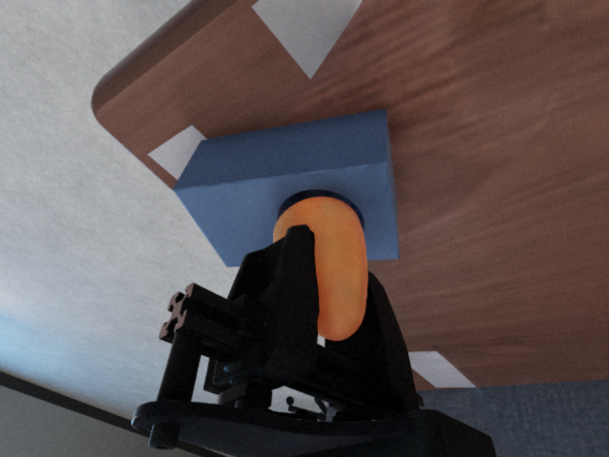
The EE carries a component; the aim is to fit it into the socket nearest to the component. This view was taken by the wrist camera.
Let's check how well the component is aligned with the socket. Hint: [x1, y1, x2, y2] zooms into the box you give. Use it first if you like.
[150, 80, 460, 390]
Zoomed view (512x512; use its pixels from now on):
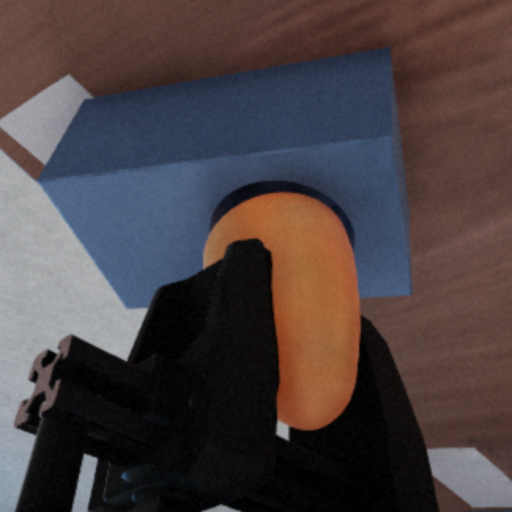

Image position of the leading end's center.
[275, 251]

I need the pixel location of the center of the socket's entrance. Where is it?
[282, 236]

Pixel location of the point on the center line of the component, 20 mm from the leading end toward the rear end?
[289, 311]

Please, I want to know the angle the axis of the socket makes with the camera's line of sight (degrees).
47.5

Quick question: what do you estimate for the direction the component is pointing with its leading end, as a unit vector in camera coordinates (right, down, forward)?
[-0.12, -0.65, 0.75]

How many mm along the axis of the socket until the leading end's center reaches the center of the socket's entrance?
9 mm

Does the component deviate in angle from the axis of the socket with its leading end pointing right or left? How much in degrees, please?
14.4° left

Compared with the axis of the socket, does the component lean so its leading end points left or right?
left

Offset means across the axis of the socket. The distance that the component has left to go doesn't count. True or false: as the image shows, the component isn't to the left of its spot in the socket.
False

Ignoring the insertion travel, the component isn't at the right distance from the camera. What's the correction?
Move it farther from the camera.

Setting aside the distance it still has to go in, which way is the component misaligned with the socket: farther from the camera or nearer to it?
Nearer

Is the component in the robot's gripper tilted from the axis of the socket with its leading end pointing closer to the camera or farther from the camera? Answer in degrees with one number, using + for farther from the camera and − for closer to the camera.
8.4

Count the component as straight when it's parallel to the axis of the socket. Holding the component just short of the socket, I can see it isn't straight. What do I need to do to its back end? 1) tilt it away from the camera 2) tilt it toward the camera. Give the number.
1
